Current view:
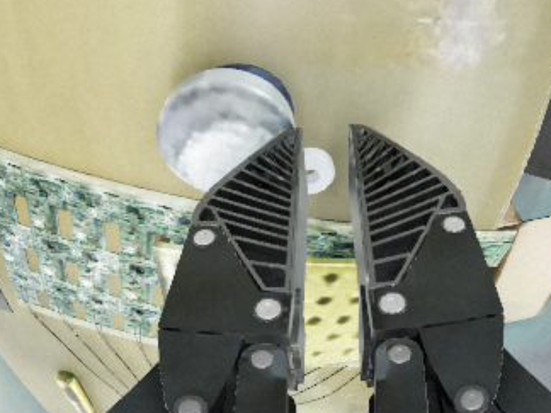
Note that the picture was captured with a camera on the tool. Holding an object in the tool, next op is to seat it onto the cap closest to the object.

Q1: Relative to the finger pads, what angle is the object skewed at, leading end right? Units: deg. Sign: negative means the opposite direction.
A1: -7

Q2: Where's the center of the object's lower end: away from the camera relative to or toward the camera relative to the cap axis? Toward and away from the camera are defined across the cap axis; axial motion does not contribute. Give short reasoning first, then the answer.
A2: Leading end at (308, 167), cap at (224, 144)
Gap along the axis ≈ 4.7 mm
Pushed straight on, it lands at (307, 159)
Its miss has a component of 11.3 px away from the camera
Scale that way ≈ 2.45 px/mm
Offset = 11.3 / 2.45 = 4.6 mm
So: Away

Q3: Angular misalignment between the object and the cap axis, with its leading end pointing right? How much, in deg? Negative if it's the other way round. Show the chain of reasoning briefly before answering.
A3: Leading end at (308, 167)
10 mm back along its center line: (312, 187)
If it were straight, that would be at (310, 187)
The difference has a component of 1.9 px right
At about 3.28 px/mm, that's 1.9 / 3.28 = 0.6 mm
Its rear end leans asin(0.6 / 10) = 3° that way, so its leading end points left
So: -3

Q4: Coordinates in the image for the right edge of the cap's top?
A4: (296, 147)

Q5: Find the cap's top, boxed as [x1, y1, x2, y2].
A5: [155, 81, 295, 197]
